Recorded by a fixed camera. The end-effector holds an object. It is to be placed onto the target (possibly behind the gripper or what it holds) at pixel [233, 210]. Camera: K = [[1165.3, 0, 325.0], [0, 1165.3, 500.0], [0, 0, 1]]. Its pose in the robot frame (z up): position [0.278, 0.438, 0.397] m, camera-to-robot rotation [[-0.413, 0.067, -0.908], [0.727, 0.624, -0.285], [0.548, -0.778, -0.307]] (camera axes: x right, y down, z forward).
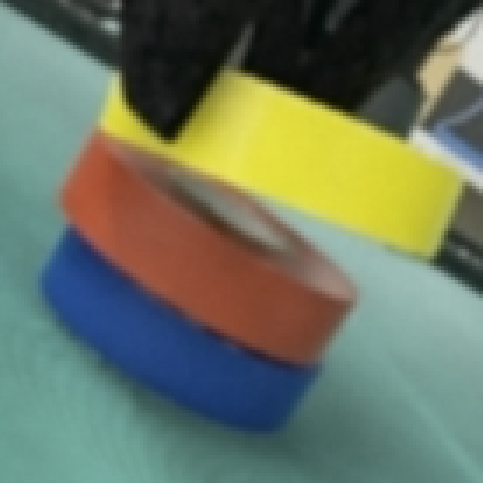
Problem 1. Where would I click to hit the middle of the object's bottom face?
(269, 196)

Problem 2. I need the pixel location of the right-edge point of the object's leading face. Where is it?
(431, 259)

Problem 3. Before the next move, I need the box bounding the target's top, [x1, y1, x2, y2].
[95, 121, 360, 300]

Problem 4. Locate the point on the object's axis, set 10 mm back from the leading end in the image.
(285, 151)

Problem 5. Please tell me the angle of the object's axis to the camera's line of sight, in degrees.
89.3

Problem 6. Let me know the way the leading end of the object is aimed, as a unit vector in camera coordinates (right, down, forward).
[-0.36, 0.91, 0.23]

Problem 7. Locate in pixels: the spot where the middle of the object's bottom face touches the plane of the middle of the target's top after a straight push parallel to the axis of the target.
(241, 240)

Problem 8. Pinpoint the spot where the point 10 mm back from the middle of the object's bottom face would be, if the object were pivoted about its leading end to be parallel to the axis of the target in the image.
(294, 156)

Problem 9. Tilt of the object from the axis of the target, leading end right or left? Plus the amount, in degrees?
12.2 deg right

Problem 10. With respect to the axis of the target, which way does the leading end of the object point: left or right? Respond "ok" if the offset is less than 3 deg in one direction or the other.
Right

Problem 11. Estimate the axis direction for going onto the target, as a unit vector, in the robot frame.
[0.00, 0.00, -1.00]

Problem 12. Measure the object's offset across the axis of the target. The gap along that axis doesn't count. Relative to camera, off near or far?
Near

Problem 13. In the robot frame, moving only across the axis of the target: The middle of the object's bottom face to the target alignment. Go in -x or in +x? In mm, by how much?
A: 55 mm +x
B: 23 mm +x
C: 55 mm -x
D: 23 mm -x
D

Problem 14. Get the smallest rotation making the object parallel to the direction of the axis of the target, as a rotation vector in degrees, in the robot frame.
[-14, 0, 0]

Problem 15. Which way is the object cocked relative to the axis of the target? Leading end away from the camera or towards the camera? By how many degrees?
6.6 deg towards
